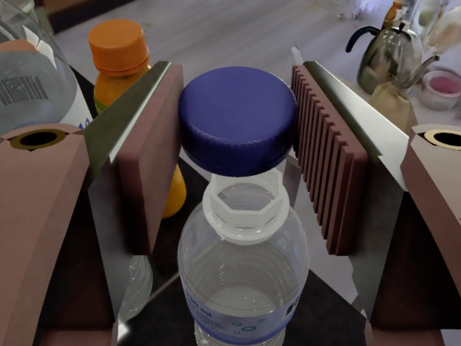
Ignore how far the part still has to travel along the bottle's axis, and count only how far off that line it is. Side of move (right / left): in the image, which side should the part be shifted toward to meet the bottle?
Right

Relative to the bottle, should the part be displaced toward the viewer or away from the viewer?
Away from the viewer

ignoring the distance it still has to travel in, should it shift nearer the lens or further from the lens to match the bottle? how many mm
further from the lens, 2.8 mm
